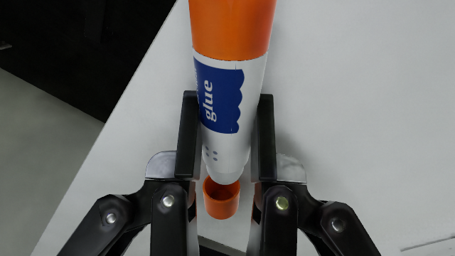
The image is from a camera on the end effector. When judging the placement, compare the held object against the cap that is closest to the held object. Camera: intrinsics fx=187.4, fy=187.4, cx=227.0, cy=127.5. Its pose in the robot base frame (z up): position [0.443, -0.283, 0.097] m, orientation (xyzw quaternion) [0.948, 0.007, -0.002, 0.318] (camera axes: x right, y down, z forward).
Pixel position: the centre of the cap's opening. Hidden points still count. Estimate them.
(221,185)
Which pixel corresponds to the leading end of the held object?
(224,170)
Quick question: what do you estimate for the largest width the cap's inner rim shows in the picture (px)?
34
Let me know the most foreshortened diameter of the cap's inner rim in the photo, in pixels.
28
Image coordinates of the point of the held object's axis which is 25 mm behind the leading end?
(226,144)
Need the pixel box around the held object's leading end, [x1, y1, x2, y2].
[208, 157, 241, 184]
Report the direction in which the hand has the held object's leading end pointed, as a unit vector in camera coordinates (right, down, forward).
[-0.04, 0.72, 0.69]
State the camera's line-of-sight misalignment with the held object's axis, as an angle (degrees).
33.5
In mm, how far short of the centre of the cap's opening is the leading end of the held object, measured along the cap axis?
20 mm
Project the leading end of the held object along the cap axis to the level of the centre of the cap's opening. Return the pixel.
(224,188)
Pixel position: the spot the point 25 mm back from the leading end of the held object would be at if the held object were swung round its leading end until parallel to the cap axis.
(225,140)
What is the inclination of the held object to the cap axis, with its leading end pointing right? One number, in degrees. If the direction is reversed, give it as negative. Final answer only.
-1.1
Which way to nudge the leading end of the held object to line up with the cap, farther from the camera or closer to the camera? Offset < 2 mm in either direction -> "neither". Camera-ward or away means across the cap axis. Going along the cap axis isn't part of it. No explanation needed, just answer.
farther
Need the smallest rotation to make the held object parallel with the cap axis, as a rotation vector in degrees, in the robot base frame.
[-7, 0, 1]
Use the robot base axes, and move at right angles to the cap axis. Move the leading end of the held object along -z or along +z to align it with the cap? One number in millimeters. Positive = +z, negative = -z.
-3
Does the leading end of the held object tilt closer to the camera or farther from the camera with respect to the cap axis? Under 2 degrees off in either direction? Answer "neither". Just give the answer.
farther
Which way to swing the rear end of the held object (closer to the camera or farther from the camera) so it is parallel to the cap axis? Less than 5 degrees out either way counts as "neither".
farther
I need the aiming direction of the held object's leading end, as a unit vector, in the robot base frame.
[-0.02, -0.99, -0.12]
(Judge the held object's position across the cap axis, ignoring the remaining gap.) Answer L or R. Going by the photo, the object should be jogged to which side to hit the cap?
L
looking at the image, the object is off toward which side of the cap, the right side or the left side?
the right side
